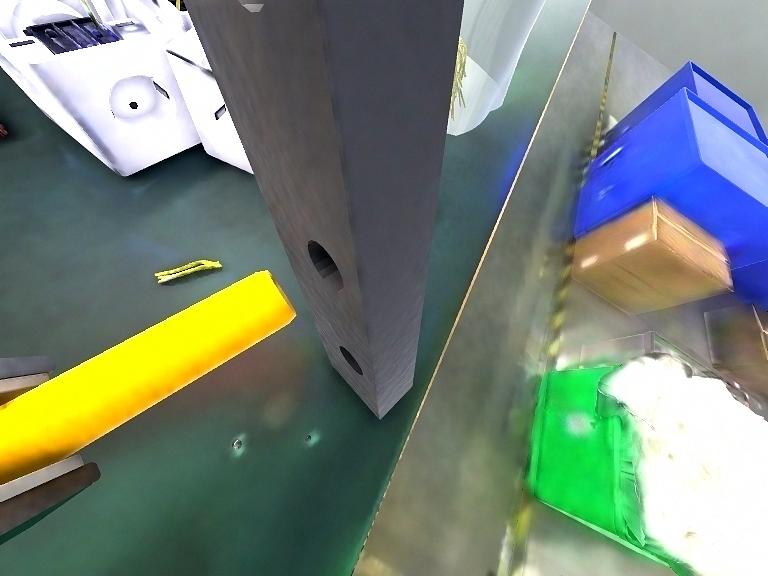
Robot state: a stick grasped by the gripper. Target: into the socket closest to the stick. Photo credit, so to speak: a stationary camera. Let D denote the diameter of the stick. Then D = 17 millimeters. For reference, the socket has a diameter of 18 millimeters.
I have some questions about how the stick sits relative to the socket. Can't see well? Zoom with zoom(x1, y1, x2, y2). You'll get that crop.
zoom(0, 90, 430, 520)
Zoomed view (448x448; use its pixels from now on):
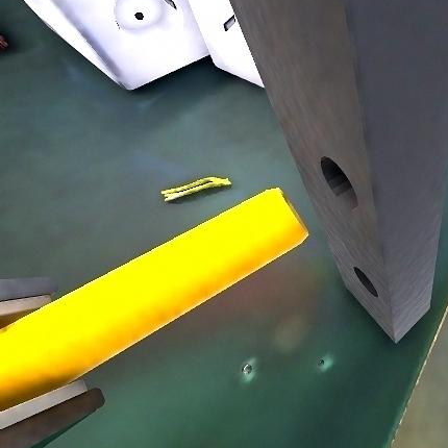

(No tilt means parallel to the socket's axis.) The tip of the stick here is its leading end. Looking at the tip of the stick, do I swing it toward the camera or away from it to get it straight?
Away

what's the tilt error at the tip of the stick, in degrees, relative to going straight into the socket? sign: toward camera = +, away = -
+11.8°
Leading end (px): (294, 211)

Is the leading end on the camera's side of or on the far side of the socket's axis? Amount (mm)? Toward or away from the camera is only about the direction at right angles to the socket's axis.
2 mm to the far side
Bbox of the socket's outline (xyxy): [320, 156, 358, 210]
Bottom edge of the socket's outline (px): (355, 210)
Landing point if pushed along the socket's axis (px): (336, 186)
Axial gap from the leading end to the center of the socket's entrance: 14 mm
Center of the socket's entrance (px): (338, 184)
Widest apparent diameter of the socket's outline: 63 px
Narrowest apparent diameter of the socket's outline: 20 px
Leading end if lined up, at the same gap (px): (295, 210)
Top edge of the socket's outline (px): (321, 157)
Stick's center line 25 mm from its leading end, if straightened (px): (198, 268)
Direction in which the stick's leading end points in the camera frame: [0.82, -0.51, 0.27]

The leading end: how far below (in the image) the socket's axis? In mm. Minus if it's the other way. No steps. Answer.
0
